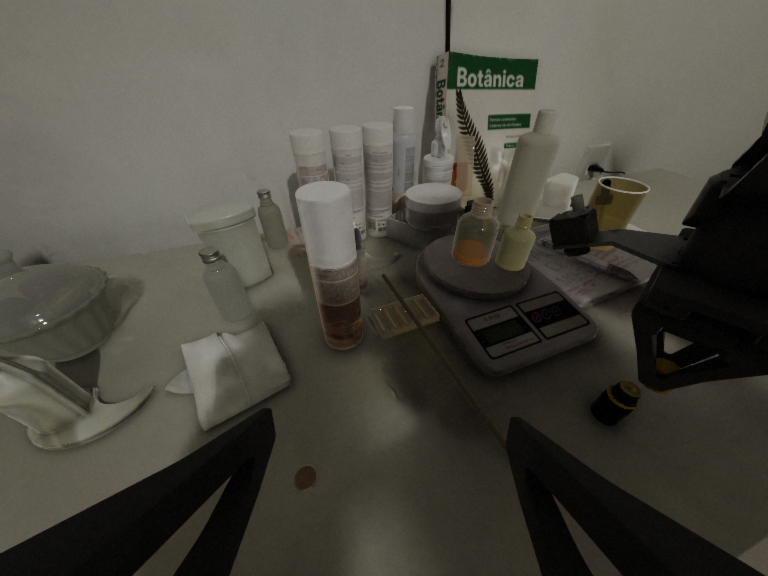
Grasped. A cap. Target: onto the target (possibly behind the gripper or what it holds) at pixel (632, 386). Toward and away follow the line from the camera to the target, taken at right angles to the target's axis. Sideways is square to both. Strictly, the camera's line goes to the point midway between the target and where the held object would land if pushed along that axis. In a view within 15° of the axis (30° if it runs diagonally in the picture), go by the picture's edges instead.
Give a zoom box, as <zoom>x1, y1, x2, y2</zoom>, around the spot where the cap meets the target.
<zoom>600, 320, 700, 420</zoom>
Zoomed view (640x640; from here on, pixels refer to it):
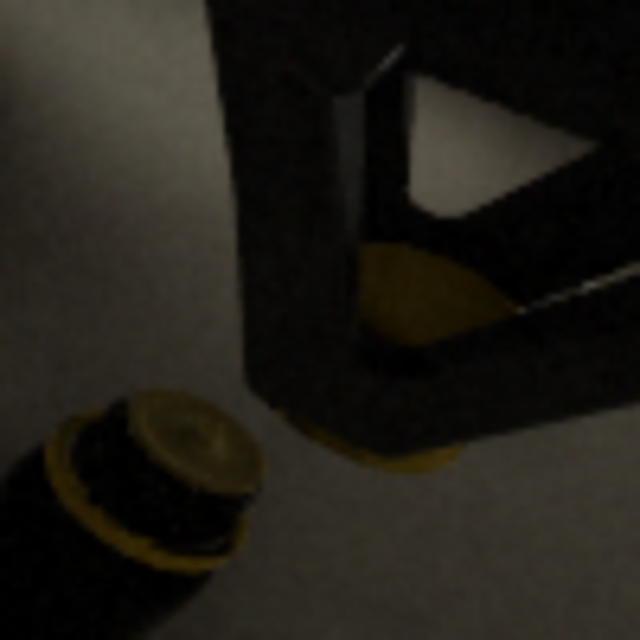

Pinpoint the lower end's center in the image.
(348, 395)

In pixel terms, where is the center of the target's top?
(209, 426)

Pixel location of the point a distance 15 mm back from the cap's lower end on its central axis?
(416, 323)

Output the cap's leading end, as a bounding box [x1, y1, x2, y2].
[241, 322, 460, 474]

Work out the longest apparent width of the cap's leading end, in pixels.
240 px

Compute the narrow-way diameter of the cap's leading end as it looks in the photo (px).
114 px

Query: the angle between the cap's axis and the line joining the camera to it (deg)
50 degrees

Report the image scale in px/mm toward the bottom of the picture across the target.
9.9

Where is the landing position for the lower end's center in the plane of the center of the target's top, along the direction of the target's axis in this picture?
(262, 472)
